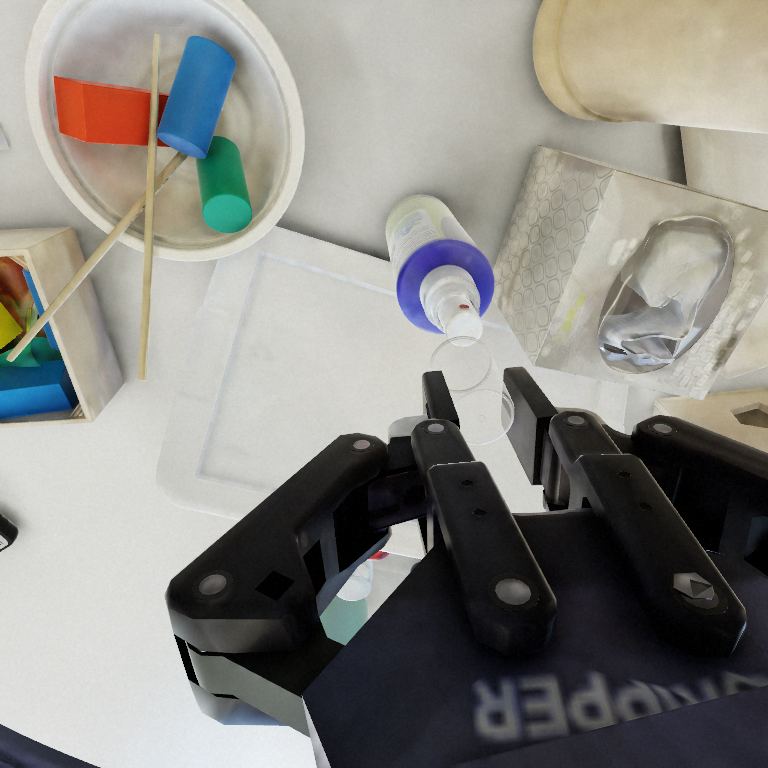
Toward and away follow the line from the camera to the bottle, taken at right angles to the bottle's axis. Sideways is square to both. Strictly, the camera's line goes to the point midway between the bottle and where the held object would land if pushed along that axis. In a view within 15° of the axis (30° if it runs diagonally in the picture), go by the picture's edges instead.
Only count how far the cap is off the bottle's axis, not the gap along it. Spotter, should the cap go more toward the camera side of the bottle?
No

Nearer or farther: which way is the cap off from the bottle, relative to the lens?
Nearer

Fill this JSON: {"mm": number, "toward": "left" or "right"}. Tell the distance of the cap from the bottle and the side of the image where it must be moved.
{"mm": 6.6, "toward": "right"}

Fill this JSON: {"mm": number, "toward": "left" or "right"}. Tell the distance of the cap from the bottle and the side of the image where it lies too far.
{"mm": 6.6, "toward": "left"}
